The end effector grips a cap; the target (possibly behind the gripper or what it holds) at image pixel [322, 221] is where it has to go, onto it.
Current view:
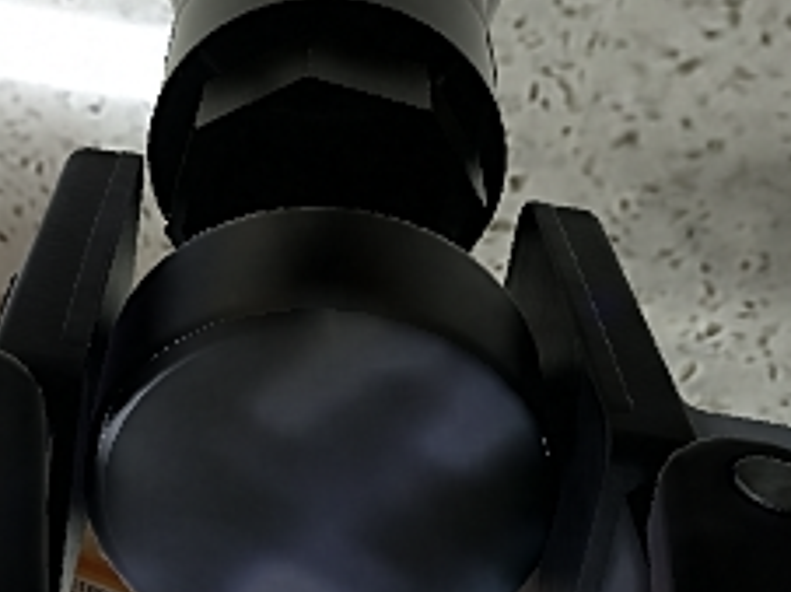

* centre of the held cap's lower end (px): (320, 383)
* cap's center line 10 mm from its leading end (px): (319, 479)
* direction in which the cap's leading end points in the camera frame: [0.05, -0.44, 0.90]
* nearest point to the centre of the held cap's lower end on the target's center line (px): (318, 335)
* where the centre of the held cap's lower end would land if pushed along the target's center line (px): (324, 264)
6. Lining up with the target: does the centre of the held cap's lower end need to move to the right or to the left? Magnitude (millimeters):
0.3 mm left
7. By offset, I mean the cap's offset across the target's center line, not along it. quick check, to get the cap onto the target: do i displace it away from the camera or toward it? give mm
toward the camera, 4.3 mm
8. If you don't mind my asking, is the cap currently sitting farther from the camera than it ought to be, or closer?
farther
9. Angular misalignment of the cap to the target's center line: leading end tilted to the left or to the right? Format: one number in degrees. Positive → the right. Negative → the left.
-1
